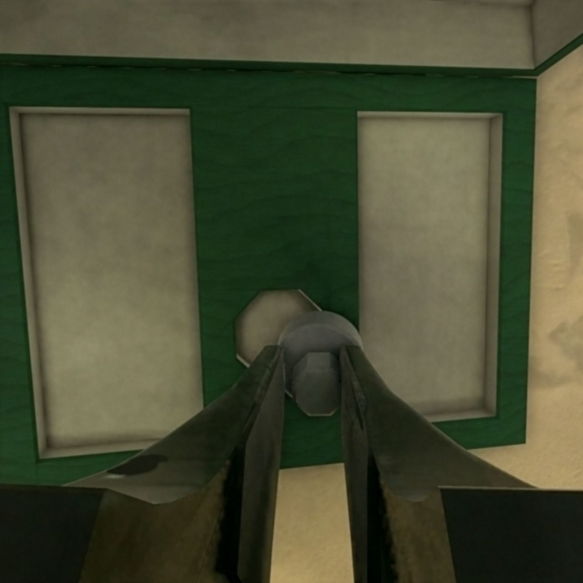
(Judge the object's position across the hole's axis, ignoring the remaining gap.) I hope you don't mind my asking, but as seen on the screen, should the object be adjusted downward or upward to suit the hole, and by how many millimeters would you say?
Upward, 3.2 mm
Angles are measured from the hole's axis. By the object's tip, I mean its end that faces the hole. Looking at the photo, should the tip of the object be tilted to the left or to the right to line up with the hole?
To the left.
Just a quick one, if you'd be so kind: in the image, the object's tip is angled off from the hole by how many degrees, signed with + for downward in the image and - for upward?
-10°
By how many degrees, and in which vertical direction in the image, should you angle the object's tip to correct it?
10° down
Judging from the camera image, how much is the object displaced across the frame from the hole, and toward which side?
10.5 mm toward the right
